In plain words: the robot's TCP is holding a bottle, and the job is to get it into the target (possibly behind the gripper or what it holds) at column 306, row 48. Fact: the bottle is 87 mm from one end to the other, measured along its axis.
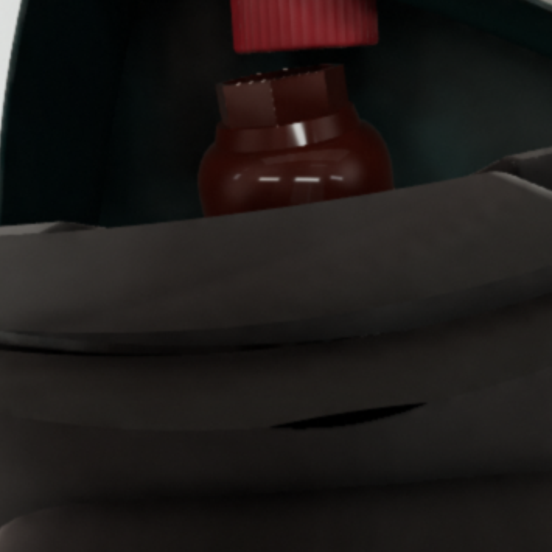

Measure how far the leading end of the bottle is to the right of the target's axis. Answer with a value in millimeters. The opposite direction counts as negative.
-6.9
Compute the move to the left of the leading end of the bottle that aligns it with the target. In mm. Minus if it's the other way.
-6.9
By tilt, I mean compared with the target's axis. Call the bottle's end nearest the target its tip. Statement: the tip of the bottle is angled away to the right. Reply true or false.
false
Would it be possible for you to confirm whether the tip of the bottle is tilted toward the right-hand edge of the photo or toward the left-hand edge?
It is tilted toward the left-hand edge.
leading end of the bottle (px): (277, 73)
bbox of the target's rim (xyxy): [243, 44, 369, 53]
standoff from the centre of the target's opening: 5.0 mm
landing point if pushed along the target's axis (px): (276, 50)
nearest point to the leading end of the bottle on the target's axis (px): (307, 69)
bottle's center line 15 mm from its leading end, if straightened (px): (282, 139)
